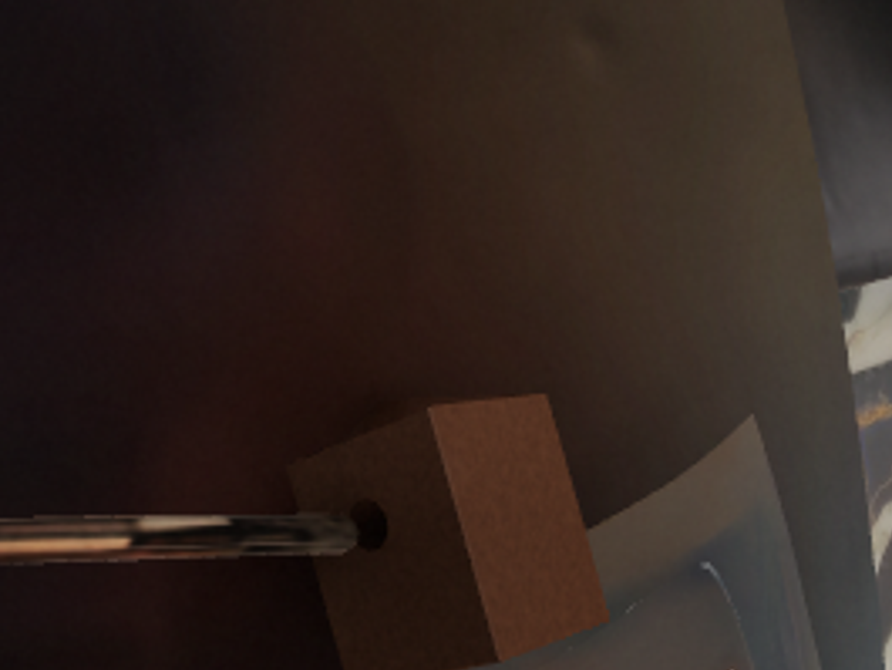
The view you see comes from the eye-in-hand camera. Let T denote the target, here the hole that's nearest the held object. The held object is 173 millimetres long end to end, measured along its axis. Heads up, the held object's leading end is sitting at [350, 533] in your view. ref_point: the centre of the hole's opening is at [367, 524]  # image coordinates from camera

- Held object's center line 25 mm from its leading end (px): [247, 535]
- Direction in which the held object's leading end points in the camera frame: [0.76, -0.05, 0.65]
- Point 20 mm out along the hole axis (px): [300, 539]
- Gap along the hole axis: 8.4 mm
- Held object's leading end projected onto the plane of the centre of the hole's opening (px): [377, 527]
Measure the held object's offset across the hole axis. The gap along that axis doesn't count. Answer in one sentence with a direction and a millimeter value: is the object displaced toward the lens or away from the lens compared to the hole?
It is displaced 2.5 mm toward the lens.
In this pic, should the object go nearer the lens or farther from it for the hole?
Farther
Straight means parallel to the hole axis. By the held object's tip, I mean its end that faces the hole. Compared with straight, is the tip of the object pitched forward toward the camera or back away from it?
The tip is pitched forward toward the camera.
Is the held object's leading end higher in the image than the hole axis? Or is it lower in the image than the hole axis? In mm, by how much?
0.9 mm lower
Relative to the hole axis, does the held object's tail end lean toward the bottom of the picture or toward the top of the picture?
Up
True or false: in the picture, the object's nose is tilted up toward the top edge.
False
